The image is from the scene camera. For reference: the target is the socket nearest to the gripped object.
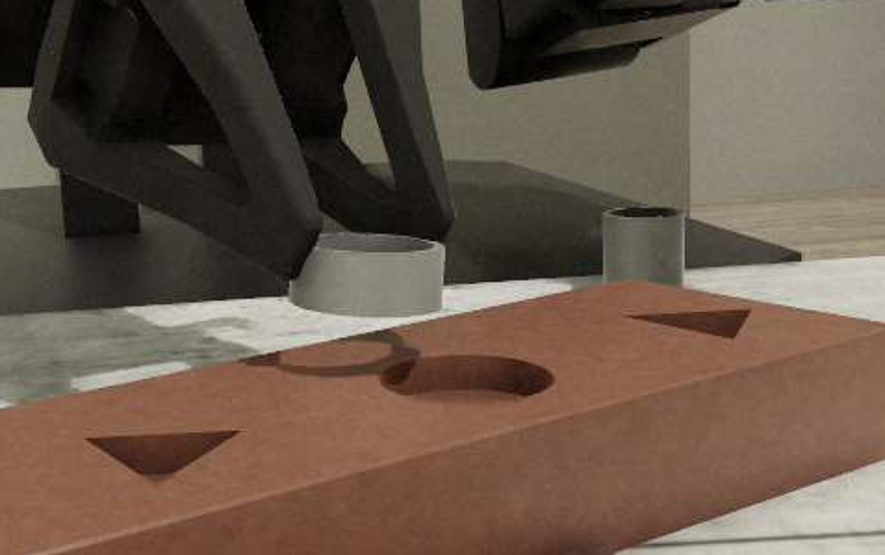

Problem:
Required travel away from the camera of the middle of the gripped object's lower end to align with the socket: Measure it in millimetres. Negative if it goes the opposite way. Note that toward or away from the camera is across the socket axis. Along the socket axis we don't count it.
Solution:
-10.3
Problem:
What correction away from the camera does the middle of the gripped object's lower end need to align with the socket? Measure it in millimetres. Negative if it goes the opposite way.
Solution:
-10.3
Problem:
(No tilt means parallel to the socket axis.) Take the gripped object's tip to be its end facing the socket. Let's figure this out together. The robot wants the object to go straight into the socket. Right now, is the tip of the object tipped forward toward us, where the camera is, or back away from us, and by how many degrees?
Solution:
Forward toward us, 2 degrees.
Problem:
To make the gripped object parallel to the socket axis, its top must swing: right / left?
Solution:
left
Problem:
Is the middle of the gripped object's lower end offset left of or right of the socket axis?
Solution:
left
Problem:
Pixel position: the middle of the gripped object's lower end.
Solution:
(364, 302)
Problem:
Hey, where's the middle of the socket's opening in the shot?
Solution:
(464, 377)
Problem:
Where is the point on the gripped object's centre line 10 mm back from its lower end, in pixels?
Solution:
(366, 248)
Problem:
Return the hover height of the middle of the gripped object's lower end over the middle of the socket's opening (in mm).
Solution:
11.2 mm
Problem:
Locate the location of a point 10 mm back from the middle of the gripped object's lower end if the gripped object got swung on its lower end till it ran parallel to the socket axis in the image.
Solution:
(362, 248)
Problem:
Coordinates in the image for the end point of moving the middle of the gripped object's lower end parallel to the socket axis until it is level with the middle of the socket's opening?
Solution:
(367, 362)
